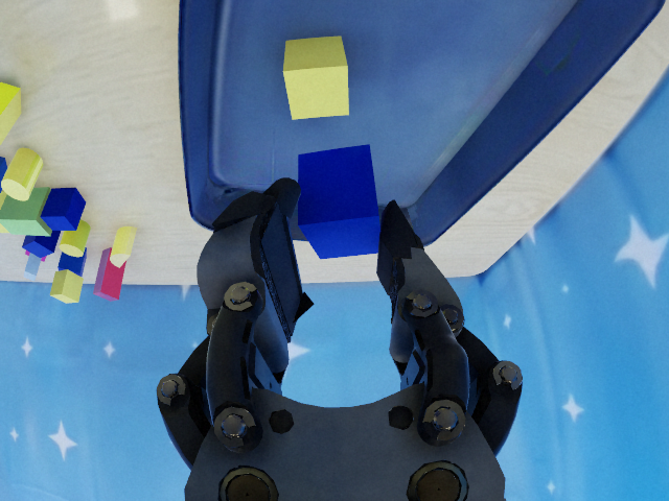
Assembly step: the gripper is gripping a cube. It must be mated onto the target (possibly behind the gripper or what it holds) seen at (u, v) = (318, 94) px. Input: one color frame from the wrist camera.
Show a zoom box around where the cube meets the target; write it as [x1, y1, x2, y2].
[200, 0, 460, 260]
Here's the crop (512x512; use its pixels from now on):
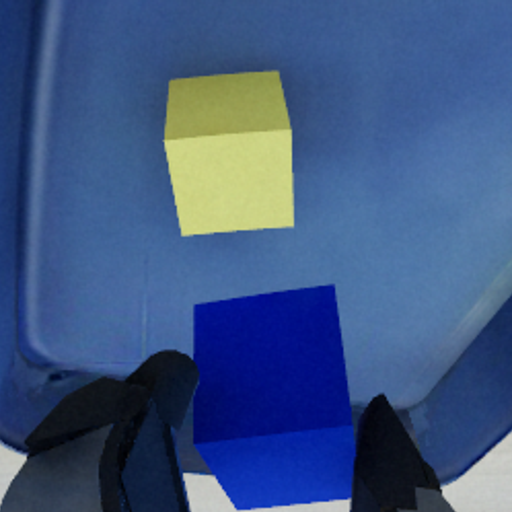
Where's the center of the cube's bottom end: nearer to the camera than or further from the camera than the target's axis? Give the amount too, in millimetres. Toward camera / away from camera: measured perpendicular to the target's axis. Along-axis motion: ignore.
Further, 16.7 mm
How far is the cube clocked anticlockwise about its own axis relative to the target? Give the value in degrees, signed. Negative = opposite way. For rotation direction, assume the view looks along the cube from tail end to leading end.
7.6
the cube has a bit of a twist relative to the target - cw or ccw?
ccw
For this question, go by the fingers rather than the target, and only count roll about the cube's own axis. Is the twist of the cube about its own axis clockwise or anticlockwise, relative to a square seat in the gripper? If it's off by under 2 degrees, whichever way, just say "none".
Anticlockwise
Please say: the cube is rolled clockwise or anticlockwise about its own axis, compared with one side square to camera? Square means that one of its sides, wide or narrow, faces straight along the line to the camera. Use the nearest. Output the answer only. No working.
Anticlockwise
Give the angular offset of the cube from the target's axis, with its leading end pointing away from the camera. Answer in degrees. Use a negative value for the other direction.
-6.0
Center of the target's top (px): (232, 185)
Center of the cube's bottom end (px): (277, 344)
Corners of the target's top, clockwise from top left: (163, 140), (292, 129), (294, 227), (181, 236)
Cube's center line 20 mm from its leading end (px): (283, 427)
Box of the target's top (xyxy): [163, 129, 294, 236]
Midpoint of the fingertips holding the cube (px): (276, 431)
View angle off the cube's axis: 55.7 degrees
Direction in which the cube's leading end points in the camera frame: [-0.05, -0.93, 0.36]
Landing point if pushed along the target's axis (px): (267, 236)
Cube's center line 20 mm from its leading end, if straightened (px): (285, 422)
